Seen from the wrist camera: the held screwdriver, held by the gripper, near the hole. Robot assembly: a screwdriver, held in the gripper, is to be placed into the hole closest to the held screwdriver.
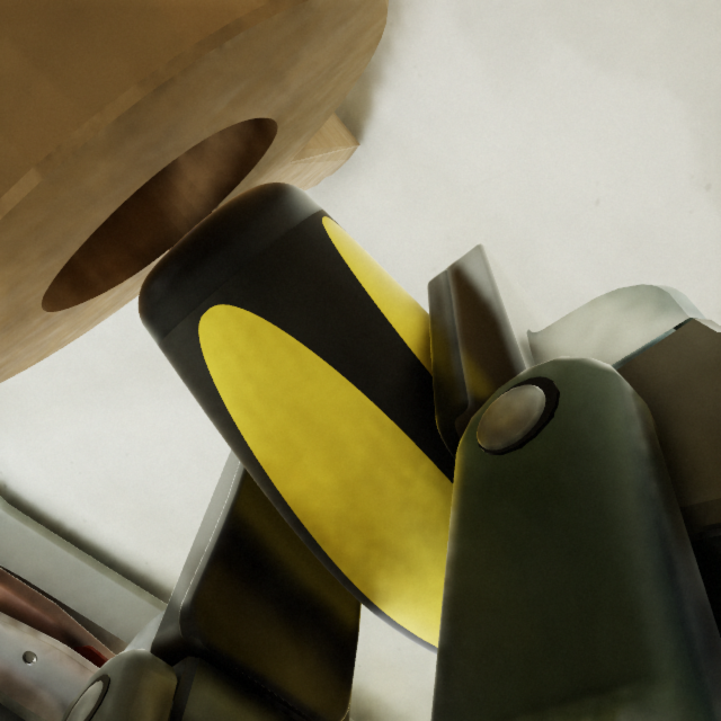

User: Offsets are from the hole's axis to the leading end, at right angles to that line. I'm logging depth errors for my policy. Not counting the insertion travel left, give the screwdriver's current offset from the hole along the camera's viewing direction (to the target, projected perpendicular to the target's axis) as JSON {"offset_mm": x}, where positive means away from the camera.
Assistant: {"offset_mm": 6.8}

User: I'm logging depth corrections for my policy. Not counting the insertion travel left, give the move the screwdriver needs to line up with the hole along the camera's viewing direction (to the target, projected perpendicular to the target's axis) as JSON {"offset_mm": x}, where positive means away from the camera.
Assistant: {"offset_mm": -6.8}

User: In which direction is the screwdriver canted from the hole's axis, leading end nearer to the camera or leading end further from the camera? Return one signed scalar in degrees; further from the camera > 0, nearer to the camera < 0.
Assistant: -1

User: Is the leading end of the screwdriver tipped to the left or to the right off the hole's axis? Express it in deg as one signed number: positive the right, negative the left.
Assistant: +1

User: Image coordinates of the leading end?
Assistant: (200, 226)

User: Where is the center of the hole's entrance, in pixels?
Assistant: (167, 217)

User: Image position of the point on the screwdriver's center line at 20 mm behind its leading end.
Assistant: (315, 361)

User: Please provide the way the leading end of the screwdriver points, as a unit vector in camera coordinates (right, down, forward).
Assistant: [-0.64, -0.76, -0.15]

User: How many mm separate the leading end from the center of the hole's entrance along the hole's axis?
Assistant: 1.6 mm

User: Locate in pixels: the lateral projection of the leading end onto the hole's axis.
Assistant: (178, 229)

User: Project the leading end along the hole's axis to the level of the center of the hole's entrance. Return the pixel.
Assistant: (190, 215)
